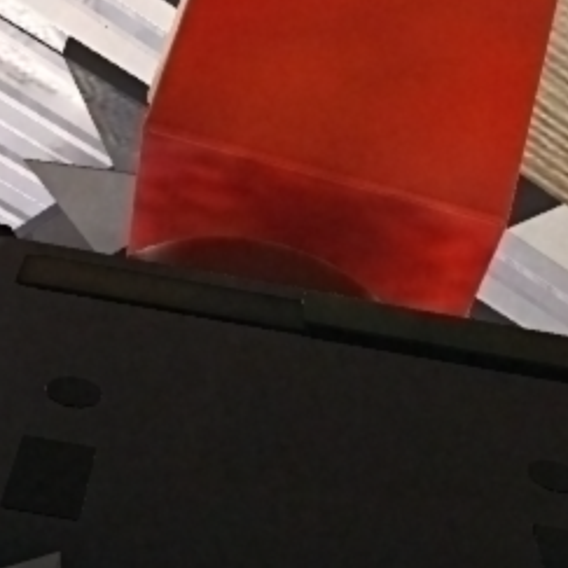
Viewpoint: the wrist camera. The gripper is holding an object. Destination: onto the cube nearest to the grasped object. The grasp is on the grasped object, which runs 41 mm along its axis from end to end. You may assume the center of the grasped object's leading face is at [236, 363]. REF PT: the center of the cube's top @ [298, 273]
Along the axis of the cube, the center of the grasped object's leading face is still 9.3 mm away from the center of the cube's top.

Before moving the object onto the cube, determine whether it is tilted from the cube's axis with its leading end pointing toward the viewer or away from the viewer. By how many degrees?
18.0° away
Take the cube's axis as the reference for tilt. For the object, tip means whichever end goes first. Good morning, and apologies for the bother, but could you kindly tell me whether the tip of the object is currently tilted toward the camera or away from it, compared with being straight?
Away
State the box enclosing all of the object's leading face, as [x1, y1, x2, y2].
[58, 225, 419, 482]
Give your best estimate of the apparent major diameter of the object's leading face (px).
364
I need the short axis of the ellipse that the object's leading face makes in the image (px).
253
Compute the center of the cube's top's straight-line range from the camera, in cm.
14.5 cm
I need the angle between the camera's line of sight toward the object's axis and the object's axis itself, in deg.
46.1
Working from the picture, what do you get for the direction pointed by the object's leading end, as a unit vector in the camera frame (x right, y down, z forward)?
[0.12, -0.70, 0.70]
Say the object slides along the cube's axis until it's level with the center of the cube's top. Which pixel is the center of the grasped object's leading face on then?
[265, 267]
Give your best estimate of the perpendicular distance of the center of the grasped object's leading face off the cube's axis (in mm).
2.9
